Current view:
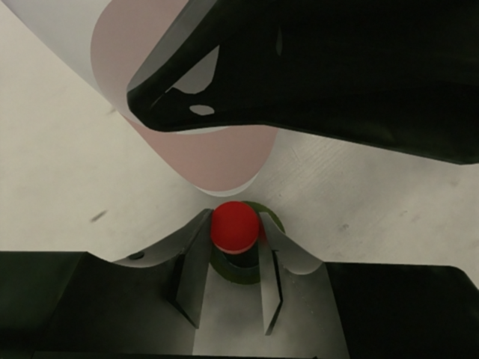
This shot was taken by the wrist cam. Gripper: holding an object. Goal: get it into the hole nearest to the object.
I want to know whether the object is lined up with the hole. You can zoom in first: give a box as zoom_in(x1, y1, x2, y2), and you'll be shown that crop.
zoom_in(150, 170, 310, 330)
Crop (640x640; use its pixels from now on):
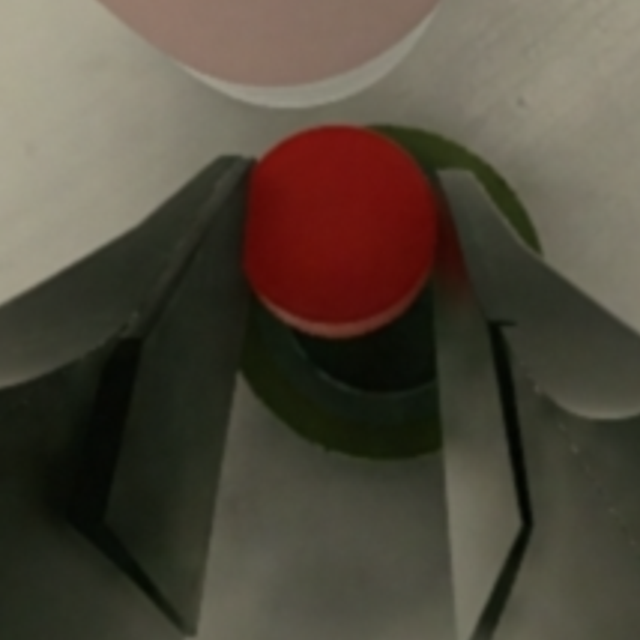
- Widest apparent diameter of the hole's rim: 218 px
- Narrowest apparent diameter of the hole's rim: 209 px
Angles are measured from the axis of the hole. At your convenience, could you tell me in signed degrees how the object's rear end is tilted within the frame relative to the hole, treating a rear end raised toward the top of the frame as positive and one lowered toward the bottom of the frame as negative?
+10.6°
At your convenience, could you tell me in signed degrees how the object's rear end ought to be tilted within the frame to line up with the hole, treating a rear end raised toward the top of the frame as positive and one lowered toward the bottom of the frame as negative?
-10.6°
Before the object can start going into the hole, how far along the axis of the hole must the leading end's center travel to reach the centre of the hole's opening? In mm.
Unclear from nearly end-on: roughly 0 to 14 mm. A side view would help.
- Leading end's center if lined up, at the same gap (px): (383, 286)
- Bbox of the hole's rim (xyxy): [279, 181, 488, 397]
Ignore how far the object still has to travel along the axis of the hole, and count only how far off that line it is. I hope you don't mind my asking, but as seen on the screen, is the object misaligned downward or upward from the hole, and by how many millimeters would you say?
Upward, 7.8 mm
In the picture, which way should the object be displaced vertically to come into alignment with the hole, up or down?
Down
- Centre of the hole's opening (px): (383, 286)
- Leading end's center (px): (338, 236)
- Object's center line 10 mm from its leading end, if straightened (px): (334, 232)
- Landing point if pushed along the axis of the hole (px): (339, 237)
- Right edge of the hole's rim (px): (488, 286)
